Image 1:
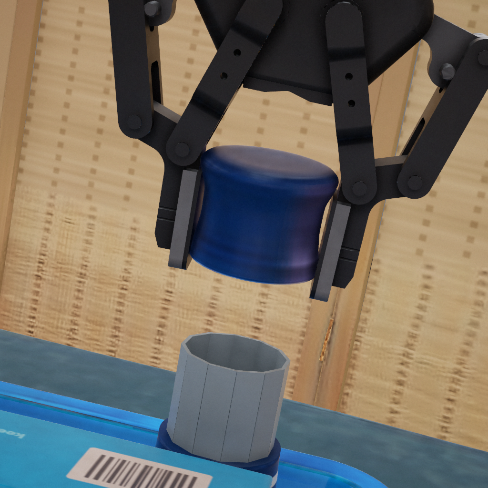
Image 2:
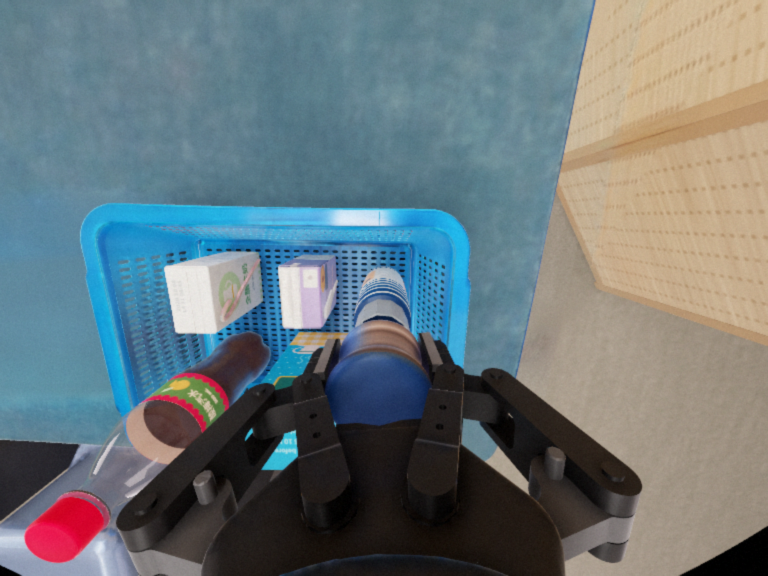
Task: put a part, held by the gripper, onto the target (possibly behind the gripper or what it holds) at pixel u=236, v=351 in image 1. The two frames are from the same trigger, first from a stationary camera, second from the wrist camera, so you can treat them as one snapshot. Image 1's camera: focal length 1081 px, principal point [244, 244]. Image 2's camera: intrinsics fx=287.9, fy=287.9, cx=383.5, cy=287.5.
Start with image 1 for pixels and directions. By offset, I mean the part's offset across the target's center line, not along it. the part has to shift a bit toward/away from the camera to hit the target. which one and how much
toward, 5 mm
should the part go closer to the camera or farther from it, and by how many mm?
closer to the camera, 5 mm
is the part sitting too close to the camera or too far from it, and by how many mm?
too far from the camera, 5 mm
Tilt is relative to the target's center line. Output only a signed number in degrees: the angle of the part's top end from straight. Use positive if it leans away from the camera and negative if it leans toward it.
-3.1
